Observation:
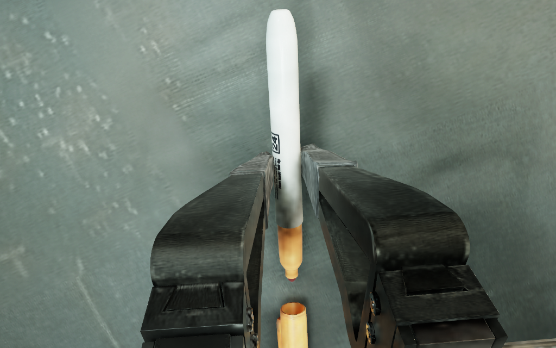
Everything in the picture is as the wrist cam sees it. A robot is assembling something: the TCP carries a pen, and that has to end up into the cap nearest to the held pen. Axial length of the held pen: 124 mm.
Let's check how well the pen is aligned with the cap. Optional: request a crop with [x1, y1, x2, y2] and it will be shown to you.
[250, 218, 380, 348]
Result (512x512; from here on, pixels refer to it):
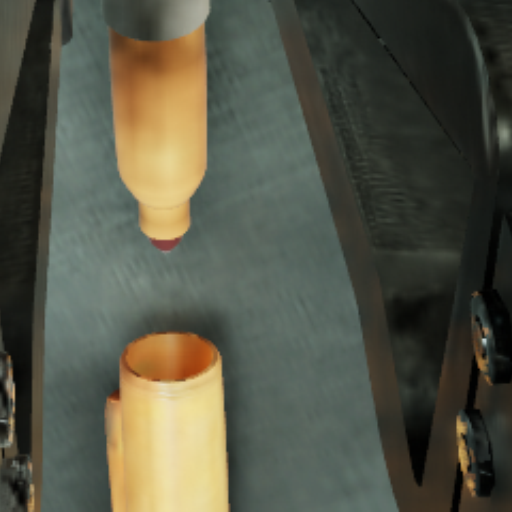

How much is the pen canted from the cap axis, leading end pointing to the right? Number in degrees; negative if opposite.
0

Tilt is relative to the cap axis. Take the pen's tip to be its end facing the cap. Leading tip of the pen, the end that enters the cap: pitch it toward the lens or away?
Toward the lens

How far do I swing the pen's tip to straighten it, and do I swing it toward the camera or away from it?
18°, toward the camera

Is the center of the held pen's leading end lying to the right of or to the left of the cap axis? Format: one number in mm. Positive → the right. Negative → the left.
0

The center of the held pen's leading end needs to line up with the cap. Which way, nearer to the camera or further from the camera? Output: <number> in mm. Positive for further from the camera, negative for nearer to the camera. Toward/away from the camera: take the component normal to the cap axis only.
0

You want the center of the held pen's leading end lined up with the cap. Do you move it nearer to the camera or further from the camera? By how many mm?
0 mm
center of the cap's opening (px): (169, 356)
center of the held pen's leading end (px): (165, 250)
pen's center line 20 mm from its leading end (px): (160, 126)
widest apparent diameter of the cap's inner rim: 87 px
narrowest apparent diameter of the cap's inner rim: 46 px
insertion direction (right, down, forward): [0.05, 0.99, 0.15]
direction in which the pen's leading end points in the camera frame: [0.05, 0.89, 0.46]
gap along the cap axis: 15 mm
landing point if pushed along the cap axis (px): (171, 357)
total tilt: 18 deg
